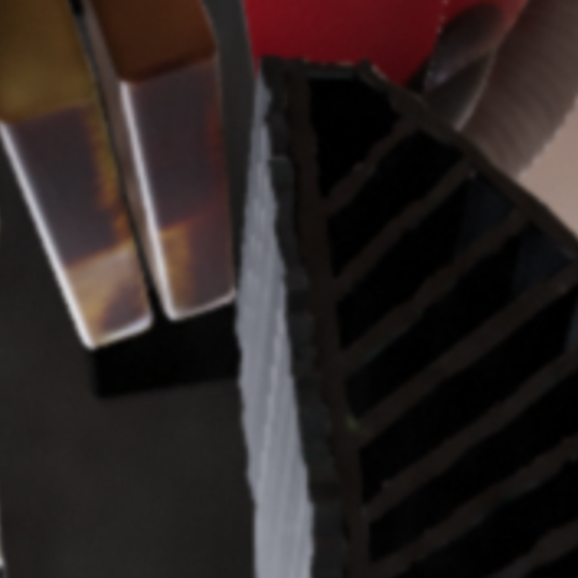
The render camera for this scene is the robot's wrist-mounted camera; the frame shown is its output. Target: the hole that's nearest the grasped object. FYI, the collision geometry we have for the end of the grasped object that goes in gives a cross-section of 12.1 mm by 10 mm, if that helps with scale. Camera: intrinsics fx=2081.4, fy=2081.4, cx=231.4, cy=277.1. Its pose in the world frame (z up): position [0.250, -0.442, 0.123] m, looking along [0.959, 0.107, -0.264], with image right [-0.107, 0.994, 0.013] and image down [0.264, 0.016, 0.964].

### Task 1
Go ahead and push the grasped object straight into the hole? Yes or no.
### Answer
No. Roll the grasped object 10° clockwise, as seen from its back end. Then slide it straight in.
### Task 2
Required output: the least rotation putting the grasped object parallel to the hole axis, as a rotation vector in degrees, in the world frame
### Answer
[0, -1, 1]
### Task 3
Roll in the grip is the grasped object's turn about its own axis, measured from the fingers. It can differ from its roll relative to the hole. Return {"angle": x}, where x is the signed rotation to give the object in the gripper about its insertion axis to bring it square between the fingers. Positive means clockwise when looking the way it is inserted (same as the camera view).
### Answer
{"angle": 18}
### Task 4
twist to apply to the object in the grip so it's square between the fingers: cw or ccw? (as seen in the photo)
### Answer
cw
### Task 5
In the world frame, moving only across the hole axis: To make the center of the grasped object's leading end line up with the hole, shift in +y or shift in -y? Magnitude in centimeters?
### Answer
0.0 cm
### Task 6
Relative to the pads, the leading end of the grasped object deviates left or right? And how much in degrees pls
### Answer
right, 4°
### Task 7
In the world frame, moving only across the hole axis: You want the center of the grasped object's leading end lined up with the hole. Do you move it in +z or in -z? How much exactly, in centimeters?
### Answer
0.0 cm
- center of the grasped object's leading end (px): (142, 266)
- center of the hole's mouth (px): (160, 322)
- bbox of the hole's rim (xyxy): [73, 246, 249, 399]
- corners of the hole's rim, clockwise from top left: (73, 271), (228, 246), (249, 375), (91, 399)
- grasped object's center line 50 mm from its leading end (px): (88, 22)
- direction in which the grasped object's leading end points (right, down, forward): [0.01, 0.25, 0.97]
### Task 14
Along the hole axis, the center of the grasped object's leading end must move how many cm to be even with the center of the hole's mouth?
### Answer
Hard to tell from nearly end-on: probably 0.7 to 2.6 cm. A side view would help.
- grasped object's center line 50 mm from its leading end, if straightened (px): (71, 10)
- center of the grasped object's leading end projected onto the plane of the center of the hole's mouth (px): (157, 324)
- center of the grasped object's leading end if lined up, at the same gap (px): (145, 265)
